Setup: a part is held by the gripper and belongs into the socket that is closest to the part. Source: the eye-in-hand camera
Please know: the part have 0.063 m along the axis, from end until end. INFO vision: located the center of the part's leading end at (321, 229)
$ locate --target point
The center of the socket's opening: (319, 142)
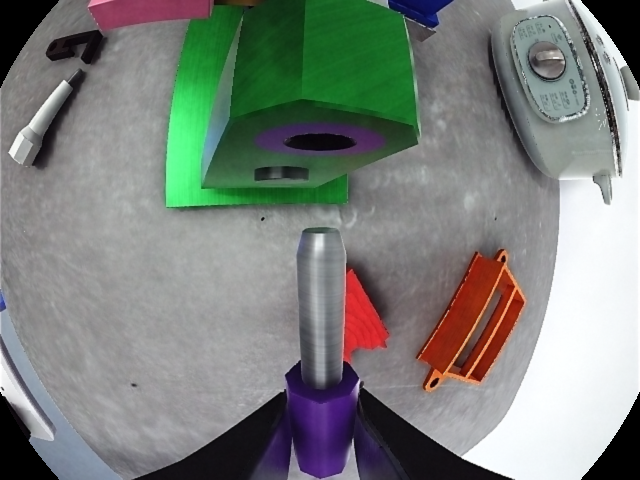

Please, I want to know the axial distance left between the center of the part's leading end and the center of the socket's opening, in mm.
12.7 mm
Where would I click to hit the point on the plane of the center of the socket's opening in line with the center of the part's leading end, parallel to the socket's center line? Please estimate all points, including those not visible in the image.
(320, 148)
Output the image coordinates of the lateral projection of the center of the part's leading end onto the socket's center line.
(320, 233)
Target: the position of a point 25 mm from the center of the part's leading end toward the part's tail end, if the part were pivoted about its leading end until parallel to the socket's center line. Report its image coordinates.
(321, 360)
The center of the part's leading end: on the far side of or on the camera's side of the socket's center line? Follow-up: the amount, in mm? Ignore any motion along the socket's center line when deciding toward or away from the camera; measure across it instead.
far side, 4.6 mm
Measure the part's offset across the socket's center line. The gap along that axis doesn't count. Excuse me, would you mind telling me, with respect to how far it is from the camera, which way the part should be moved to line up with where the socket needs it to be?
Nearer the camera
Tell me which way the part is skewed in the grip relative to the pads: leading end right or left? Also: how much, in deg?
right, 1 deg
